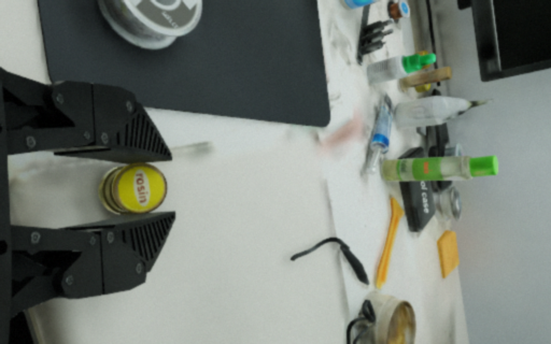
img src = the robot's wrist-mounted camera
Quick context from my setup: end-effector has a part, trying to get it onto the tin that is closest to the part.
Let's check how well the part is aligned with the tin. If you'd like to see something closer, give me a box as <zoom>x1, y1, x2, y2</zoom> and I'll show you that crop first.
<zoom>80, 130, 190, 240</zoom>
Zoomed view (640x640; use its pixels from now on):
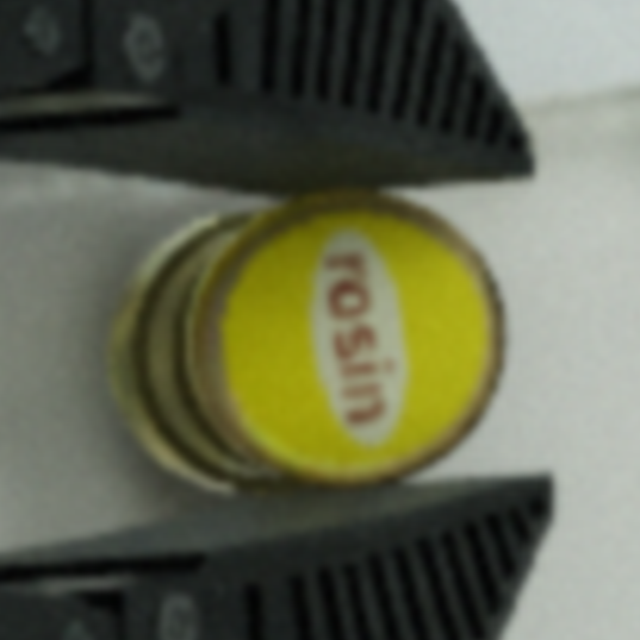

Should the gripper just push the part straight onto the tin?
No. Swing the part's rear end 16° farther from the camera, pivoting on its leading end. Shift the part 0.6 mm down in the image and 2.3 mm closer to the camera. Then push it straight on.
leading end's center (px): (344, 340)
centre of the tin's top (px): (305, 348)
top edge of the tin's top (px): (297, 218)
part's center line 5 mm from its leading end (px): (352, 338)
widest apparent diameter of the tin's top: 260 px
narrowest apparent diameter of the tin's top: 253 px
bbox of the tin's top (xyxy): [171, 219, 427, 478]
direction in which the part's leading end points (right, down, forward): [-0.49, 0.07, 0.87]
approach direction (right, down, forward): [-0.71, 0.06, 0.70]
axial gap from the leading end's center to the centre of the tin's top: 4.5 mm
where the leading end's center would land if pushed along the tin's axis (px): (326, 341)
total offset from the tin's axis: 2.3 mm
